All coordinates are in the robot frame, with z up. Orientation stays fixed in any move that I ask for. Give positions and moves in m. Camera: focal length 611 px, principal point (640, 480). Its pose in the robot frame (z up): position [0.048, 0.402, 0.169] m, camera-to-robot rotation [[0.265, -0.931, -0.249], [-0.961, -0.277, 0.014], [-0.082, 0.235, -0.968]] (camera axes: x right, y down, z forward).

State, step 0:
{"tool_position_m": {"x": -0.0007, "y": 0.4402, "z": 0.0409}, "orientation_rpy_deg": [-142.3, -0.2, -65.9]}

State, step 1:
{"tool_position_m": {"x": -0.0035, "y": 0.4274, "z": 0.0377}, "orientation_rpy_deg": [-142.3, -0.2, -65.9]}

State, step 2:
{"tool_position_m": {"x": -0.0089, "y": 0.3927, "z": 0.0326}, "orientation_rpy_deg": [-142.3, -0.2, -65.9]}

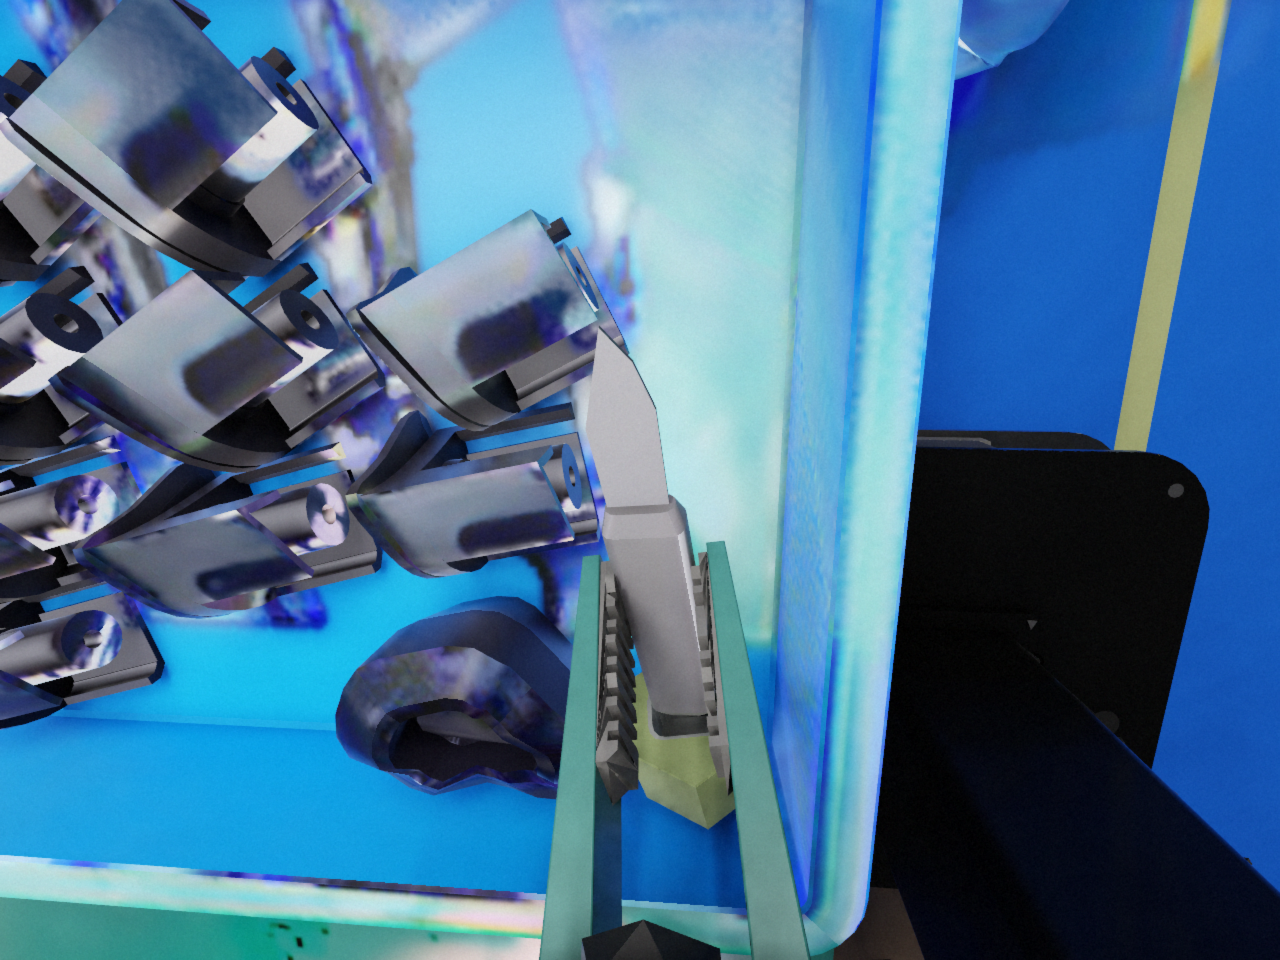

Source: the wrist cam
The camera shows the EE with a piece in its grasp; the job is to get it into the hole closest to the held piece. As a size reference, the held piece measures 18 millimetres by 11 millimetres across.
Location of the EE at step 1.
{"x": -0.0035, "y": 0.4274, "z": 0.0377}
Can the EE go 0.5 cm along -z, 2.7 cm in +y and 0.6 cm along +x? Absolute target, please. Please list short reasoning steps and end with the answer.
Now at {"x": -0.0089, "y": 0.3927, "z": 0.0326}
Move by {"x": 0.0060, "y": 0.0270, "z": -0.0050}
x: -0.0089 + 0.0060 = -0.0029
y: 0.3927 + 0.0270 = 0.4197
z: 0.0326 - 0.0050 = 0.0276
=> {"x": -0.0029, "y": 0.4197, "z": 0.0276}
